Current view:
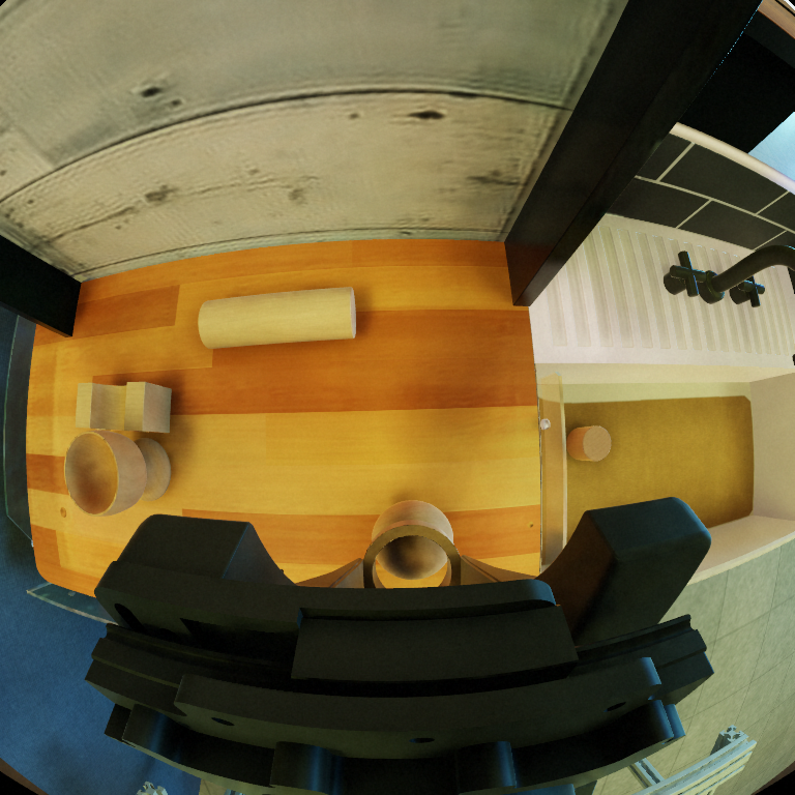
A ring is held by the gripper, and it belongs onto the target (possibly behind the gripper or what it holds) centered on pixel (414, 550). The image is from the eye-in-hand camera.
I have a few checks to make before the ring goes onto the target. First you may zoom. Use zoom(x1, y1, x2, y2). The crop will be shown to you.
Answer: zoom(330, 490, 480, 640)
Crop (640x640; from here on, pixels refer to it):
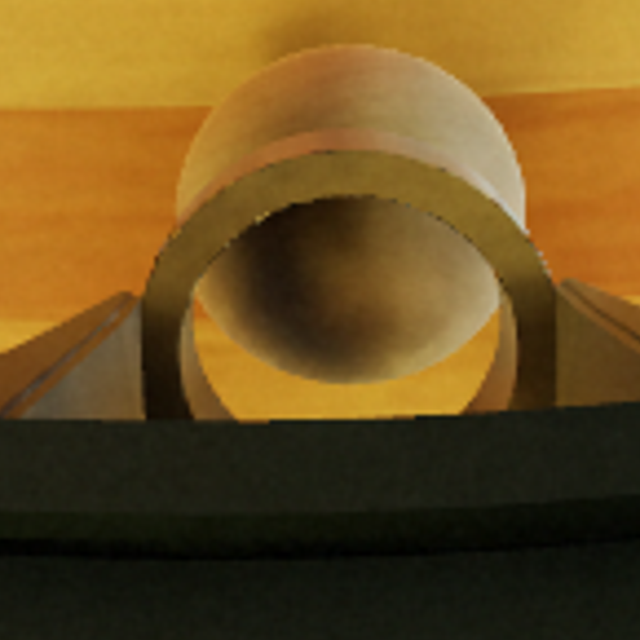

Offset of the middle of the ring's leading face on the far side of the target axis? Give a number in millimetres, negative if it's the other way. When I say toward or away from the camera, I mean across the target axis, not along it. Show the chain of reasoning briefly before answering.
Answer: Leading end at [346, 318], target at [360, 261]
Gap along the axis ≈ 3.2 mm
Pushed straight on, it lands at [345, 309]
Its miss has a component of 44.8 px away from the camera
Scale that way ≈ 8.82 px/mm
Offset = 44.8 / 8.82 = 5.1 mm
So: +5.1

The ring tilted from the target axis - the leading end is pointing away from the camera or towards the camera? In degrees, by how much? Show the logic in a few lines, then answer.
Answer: If it were straight, the ring would be seen about 18° from end-on
It's seen about 14° from end-on
Its rear end leans 18 - 14 = 4° towards the camera, so its leading end points away from the camera
So: Away, 4°
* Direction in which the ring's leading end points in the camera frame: [0.02, 0.19, 0.98]
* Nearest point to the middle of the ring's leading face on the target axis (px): [362, 269]
